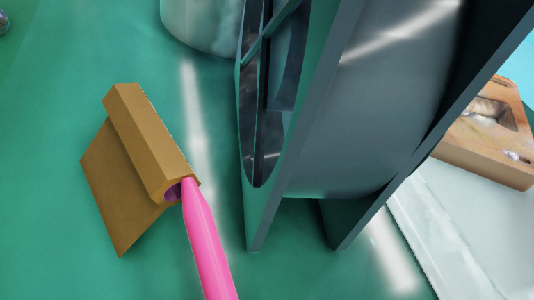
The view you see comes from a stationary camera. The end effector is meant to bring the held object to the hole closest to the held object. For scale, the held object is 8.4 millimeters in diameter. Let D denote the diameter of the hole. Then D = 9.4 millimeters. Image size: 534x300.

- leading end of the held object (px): (187, 180)
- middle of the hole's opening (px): (177, 191)
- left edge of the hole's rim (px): (164, 198)
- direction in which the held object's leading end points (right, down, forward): [-0.36, -0.81, 0.47]
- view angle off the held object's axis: 62 deg
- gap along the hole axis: 0.0010 m
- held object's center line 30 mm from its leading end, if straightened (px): (234, 259)
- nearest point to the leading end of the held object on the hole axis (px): (178, 193)
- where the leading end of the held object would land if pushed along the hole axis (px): (185, 178)

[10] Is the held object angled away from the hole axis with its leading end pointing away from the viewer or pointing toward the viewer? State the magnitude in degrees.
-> toward, 3 deg

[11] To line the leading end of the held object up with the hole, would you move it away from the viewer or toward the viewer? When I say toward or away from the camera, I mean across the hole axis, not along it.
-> away

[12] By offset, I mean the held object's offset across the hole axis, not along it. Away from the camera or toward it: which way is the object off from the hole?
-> toward

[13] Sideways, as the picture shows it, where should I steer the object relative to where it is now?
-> Further left

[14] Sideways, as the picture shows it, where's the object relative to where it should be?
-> Too far right

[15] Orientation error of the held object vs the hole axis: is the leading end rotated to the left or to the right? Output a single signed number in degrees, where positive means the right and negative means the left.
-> 12

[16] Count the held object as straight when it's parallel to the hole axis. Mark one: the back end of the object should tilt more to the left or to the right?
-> right
